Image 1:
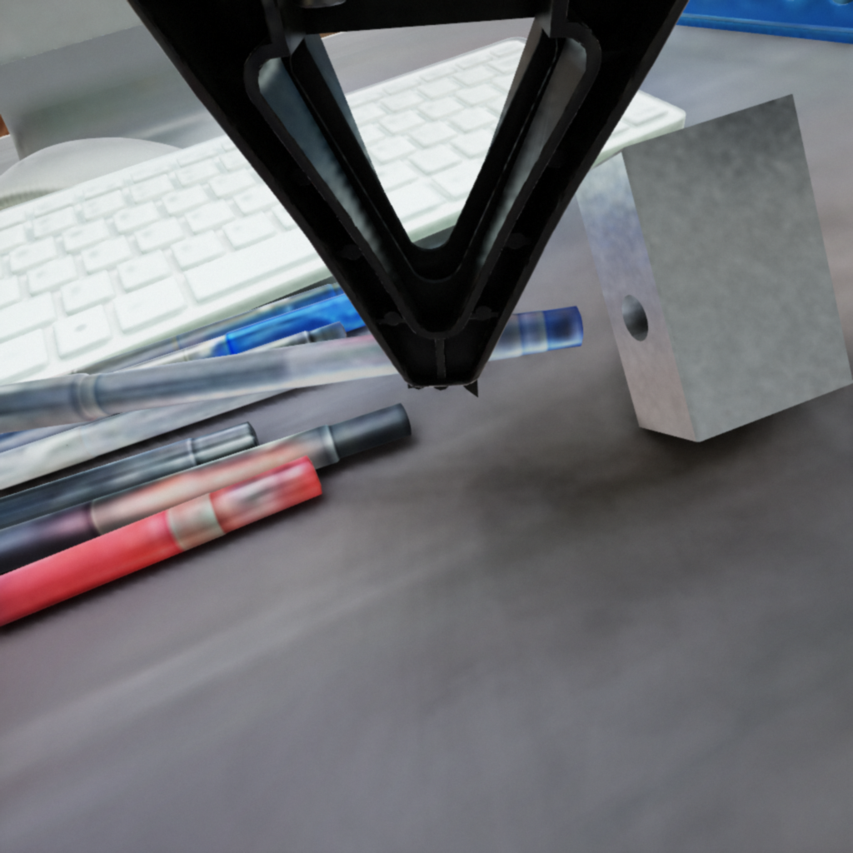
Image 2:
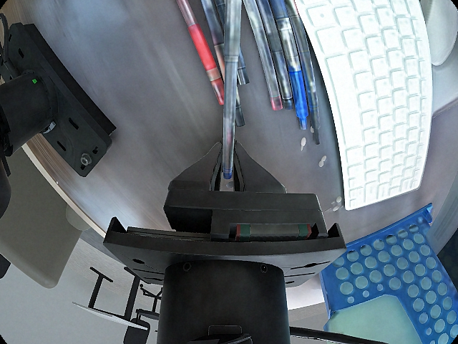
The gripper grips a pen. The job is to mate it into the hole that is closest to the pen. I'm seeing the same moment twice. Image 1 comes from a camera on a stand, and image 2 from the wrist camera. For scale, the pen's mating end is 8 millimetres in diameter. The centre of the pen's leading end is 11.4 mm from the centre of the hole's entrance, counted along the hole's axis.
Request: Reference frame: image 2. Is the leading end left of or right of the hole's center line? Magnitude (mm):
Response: Left, 1 mm
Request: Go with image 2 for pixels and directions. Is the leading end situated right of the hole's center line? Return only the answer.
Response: No
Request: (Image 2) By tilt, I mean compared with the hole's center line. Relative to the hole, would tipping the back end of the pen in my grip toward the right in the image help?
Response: No
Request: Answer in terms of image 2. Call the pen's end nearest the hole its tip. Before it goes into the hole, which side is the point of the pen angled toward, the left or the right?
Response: It's angled toward the left.
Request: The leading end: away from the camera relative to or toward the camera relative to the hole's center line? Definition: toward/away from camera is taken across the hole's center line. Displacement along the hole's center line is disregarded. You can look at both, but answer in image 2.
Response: Toward
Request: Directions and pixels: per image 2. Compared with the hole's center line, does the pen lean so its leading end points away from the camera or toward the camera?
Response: Away
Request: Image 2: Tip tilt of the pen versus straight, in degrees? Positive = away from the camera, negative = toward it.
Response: +5°
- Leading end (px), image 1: [581, 325]
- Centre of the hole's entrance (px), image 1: [634, 318]
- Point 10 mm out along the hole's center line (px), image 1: [587, 334]
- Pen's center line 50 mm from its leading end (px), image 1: [324, 362]
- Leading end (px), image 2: [227, 177]
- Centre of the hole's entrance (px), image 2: [231, 184]
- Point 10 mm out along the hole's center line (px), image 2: [228, 176]
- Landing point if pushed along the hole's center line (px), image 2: [230, 186]
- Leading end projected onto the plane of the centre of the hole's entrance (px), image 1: [635, 306]
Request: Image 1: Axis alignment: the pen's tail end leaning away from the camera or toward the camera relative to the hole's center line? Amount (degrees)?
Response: Away, 14 degrees
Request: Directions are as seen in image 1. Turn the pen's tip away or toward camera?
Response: away
